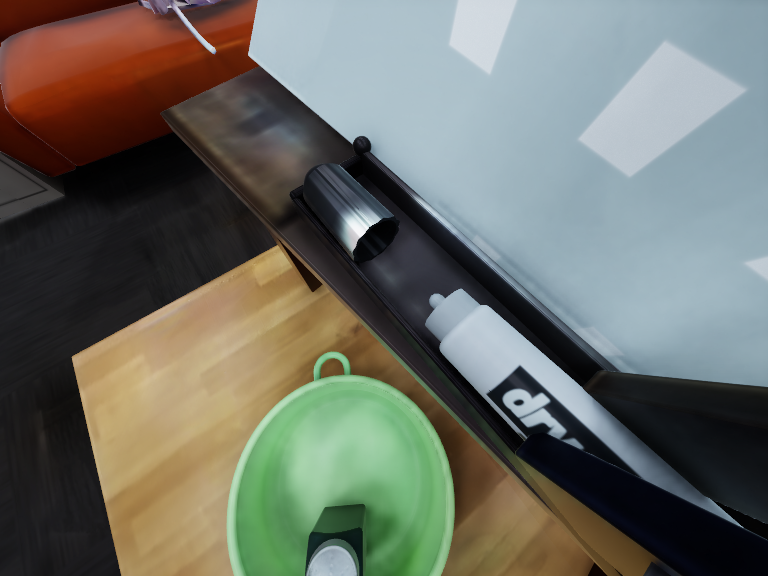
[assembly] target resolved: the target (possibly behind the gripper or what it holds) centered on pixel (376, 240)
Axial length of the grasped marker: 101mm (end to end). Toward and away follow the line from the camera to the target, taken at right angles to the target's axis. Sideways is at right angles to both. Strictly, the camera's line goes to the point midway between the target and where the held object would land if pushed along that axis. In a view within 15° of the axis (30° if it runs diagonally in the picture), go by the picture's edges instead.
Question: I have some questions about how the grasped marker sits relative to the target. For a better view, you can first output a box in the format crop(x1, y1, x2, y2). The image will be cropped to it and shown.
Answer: crop(250, 190, 570, 510)
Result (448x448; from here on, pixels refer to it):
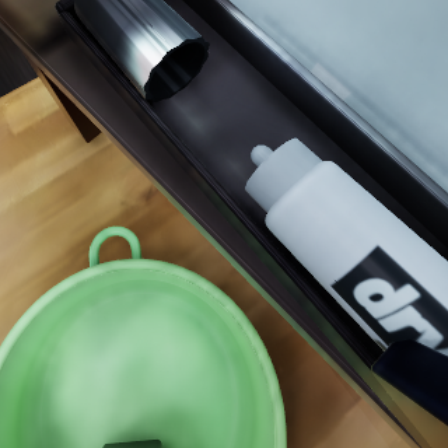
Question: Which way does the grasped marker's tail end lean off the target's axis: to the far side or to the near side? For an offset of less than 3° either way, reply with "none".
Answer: Near side
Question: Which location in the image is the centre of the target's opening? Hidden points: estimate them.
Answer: (177, 71)
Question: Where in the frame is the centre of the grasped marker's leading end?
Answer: (254, 148)
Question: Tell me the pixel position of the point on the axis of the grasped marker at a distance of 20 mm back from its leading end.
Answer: (331, 222)
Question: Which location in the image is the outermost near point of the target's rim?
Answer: (165, 58)
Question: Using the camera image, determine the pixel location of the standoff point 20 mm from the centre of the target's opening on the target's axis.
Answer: (238, 135)
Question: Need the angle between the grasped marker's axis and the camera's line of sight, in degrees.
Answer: 74
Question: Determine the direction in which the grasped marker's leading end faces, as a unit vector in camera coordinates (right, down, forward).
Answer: [-0.63, -0.66, 0.41]
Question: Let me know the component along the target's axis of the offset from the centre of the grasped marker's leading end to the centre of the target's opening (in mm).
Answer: 23.7
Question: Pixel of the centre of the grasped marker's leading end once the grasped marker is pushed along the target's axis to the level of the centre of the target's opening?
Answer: (181, 72)
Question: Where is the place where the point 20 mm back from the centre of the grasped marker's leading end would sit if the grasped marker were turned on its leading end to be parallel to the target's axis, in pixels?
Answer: (327, 225)
